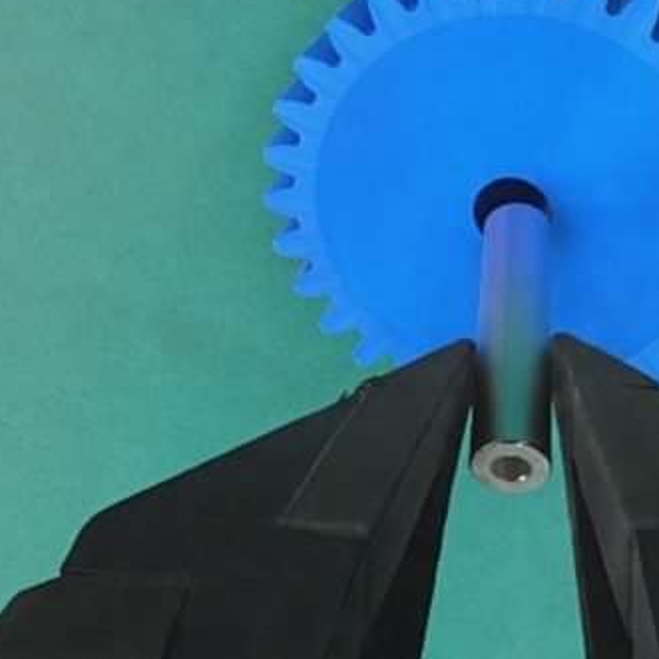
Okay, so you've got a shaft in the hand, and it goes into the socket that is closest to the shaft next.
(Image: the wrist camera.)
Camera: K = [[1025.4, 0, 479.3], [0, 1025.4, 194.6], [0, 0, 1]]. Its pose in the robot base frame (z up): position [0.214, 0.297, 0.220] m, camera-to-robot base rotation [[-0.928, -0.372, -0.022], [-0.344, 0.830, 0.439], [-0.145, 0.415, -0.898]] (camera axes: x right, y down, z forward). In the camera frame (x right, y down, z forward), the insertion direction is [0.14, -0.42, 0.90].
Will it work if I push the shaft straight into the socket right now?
No. Tilt the shaft's tail end 8 degrees left and 13 degrees toward the camera, pivoting on its leading end. Move the shaft 2 mm left. Then slide it straight in.
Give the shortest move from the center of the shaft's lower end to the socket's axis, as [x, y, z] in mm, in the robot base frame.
[1.7, 0.2, 0.0]
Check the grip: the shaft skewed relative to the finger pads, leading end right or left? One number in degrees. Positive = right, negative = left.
0
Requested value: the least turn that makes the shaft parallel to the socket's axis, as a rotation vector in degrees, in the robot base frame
[11, 10, 0]
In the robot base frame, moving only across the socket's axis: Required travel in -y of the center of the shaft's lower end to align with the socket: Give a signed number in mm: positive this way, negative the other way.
0
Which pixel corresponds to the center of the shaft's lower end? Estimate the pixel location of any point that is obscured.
x=517, y=227
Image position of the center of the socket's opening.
x=511, y=213
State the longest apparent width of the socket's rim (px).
74 px
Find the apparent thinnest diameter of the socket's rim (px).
66 px
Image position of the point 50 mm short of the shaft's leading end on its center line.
x=510, y=449
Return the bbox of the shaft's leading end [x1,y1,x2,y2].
[484, 202, 550, 251]
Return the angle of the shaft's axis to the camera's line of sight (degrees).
40 degrees
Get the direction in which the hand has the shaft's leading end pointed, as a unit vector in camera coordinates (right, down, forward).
[0.05, -0.62, 0.78]
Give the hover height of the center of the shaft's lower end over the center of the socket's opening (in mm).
5 mm
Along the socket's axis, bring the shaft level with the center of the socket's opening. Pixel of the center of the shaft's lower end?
x=520, y=215
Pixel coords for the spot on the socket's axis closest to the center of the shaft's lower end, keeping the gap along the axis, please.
x=508, y=225
